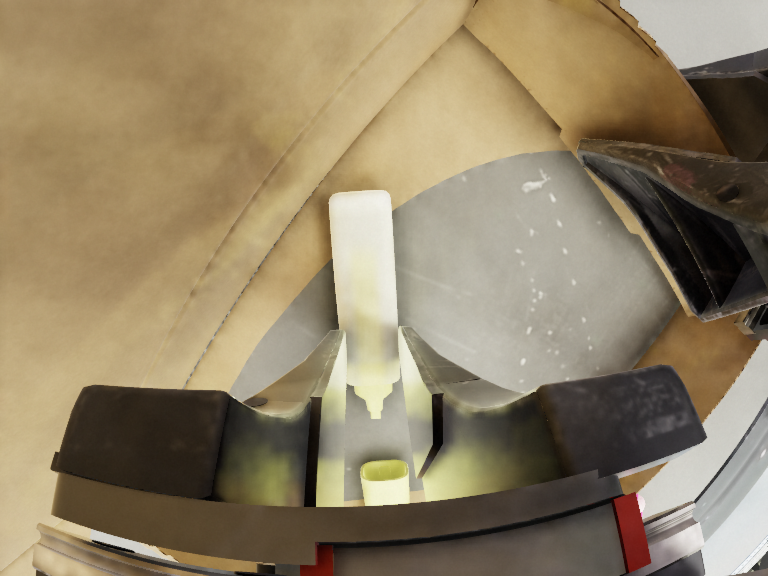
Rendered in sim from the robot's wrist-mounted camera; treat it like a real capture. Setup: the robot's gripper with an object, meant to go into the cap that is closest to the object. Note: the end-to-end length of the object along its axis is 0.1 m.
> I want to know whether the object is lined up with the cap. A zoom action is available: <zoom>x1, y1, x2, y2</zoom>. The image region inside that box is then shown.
<zoom>300, 320, 500, 520</zoom>
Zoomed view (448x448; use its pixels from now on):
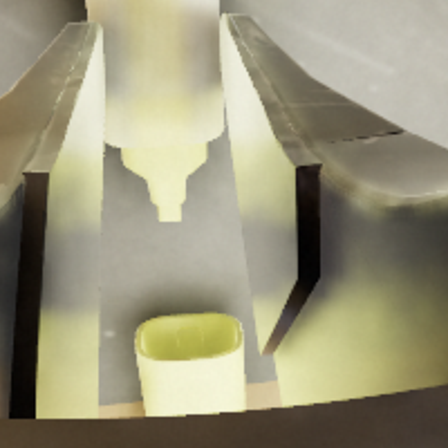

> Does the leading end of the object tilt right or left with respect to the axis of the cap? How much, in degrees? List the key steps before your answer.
Leading end at (170, 219)
30 mm back along its center line: (159, 93)
If it were straight, that would be at (158, 90)
The difference has a component of 1.3 px right
At about 5.3 px/mm, that's 1.3 / 5.3 = 0.2 mm
Its rear end leans asin(0.2 / 30) = 0° that way
Answer: 0°

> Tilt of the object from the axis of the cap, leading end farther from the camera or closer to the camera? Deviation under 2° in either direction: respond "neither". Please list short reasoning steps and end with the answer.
If it were straight, the object would be seen about 55° from end-on
It's seen about 52° from end-on
Its rear end leans 55 - 52 = 3° closer to the camera, so its leading end points farther from the camera
Answer: Farther

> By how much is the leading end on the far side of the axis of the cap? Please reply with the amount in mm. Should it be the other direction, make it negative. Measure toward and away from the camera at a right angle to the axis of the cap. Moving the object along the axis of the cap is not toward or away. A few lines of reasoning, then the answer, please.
Leading end at (170, 219), cap at (189, 336)
Gap along the axis ≈ 30.8 mm
Pushed straight in, it lands at (180, 328)
Its miss has a component of 8.4 px farther from the camera
Scale that way ≈ 2.94 px/mm
Offset = 8.4 / 2.94 = 2.9 mm
Answer: 2.9
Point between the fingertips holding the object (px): (154, 12)
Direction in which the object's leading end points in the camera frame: [0.05, 0.95, 0.31]
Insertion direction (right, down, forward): [0.07, 0.96, 0.26]
